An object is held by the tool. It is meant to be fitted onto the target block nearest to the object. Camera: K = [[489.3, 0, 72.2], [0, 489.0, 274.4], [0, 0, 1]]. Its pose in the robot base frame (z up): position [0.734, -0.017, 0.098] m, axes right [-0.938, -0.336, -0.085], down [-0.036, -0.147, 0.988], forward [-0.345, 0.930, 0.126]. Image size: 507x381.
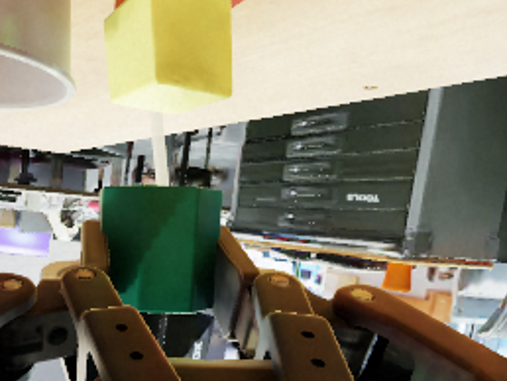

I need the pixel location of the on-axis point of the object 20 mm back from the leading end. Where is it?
[155, 250]

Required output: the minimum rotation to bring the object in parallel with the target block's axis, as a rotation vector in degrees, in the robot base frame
[-2, 2, 0]

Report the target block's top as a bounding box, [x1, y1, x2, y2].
[108, 84, 234, 116]

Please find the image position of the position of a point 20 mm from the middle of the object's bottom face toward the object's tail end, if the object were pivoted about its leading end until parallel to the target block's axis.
[152, 250]

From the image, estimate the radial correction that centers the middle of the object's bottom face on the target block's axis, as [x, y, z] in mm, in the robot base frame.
[-3.8, 7.3, 0.0]

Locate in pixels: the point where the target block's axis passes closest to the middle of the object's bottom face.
[157, 191]

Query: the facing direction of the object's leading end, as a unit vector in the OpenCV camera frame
[0.03, -0.99, -0.10]

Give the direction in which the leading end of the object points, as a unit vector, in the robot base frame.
[0.04, 0.04, -1.00]

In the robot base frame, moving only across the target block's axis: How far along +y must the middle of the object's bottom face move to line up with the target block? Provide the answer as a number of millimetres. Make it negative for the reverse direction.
+7.3

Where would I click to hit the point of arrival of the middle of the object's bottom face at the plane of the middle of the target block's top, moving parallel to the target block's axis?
[168, 96]

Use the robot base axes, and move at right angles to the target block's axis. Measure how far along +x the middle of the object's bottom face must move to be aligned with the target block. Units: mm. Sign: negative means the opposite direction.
-3.8

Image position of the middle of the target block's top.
[167, 102]

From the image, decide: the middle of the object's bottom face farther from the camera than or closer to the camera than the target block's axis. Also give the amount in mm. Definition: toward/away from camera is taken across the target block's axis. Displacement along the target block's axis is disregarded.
Can't tell exactly from this view: probably between 12.0 mm closer and 0.0 mm. A closer look or another angle would help.

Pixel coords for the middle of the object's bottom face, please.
[158, 189]

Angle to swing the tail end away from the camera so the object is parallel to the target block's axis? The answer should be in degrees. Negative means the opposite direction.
+0.8

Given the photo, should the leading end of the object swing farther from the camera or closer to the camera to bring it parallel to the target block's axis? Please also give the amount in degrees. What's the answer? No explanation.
0.8° closer
